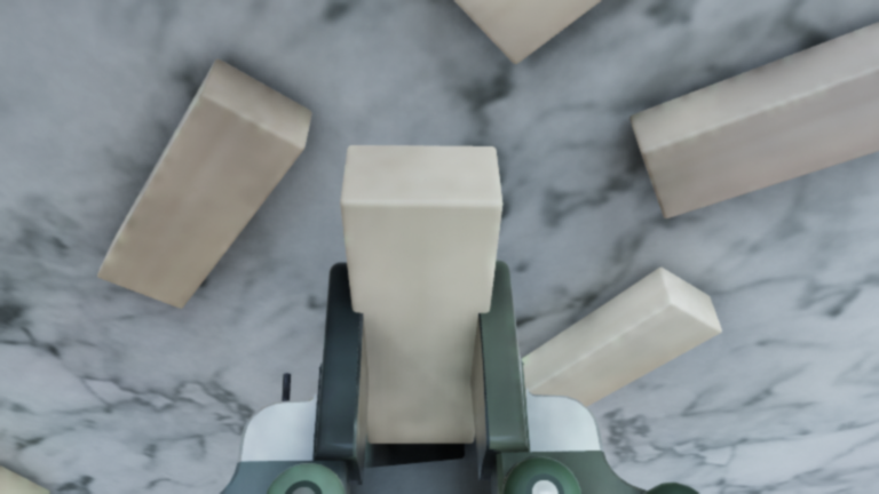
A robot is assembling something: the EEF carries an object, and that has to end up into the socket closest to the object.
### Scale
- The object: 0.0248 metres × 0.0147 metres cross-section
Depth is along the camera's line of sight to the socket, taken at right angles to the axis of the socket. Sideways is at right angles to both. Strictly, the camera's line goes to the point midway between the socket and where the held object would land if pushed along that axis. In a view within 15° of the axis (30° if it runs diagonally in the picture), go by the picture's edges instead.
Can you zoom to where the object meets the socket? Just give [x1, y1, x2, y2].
[160, 54, 600, 494]
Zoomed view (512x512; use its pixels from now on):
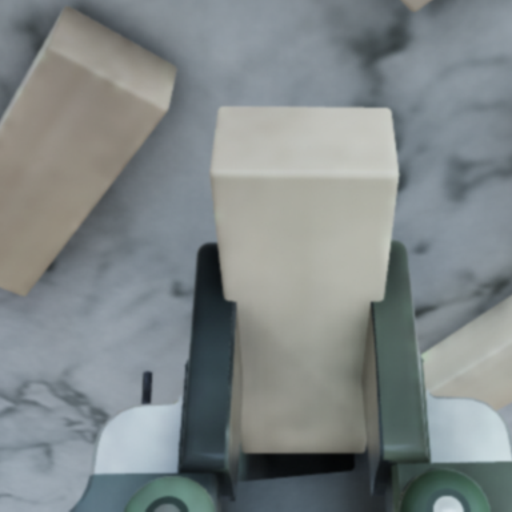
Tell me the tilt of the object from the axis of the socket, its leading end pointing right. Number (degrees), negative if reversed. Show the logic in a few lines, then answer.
Leading end at (303, 422)
50 mm back along its center line: (304, 261)
If it were straight, that would be at (228, 272)
The difference has a component of 71.7 px right
At about 6.28 px/mm, that's 71.7 / 6.28 = 11.4 mm
Its back end leans asin(11.4 / 50) = 13° that way, so its leading end points left
So: -13
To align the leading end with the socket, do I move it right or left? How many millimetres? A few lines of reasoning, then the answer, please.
Leading end at (303, 422), socket at (294, 441)
Gap along the axis ≈ 6.9 mm
Pushed straight in, it lands at (311, 437)
Its miss has a component of 16.9 px right
Scale that way ≈ 4.75 px/mm
Offset = 16.9 / 4.75 = 3.6 mm
So: left, 3.6 mm
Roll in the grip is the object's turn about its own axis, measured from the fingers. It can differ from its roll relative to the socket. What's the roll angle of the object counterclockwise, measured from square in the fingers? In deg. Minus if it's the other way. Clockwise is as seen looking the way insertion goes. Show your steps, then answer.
Across its leading end, its midline runs from (243, 422) to (363, 422)
Square in the fingers, that would run from (243, 423) to (363, 420)
So it's rolled about 1° clockwise
So: -1
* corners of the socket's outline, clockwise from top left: (239, 415), (353, 402), (354, 470), (234, 482)
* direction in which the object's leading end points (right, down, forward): [-0.02, 0.70, 0.72]
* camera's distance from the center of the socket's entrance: 17.0 cm
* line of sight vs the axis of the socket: 31°
